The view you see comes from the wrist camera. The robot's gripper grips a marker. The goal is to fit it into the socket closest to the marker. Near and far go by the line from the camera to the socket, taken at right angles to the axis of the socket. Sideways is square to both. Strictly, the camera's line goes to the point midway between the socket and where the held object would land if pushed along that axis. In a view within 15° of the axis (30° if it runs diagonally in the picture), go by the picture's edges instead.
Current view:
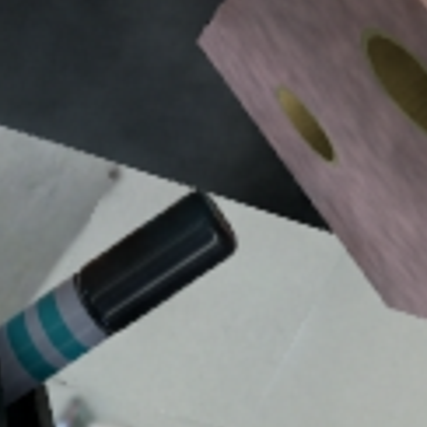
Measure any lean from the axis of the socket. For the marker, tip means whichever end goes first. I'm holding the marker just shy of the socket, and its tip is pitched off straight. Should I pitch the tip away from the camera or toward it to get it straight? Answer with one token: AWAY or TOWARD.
AWAY

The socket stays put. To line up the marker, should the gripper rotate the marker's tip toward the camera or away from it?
Rotate the tip 16° away from the camera.

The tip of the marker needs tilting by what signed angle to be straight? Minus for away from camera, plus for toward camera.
-16°

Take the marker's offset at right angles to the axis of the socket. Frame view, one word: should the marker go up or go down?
up

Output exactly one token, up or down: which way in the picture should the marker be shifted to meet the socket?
up

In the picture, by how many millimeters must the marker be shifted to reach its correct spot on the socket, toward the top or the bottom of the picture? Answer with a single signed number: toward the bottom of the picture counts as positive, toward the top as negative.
-4 mm
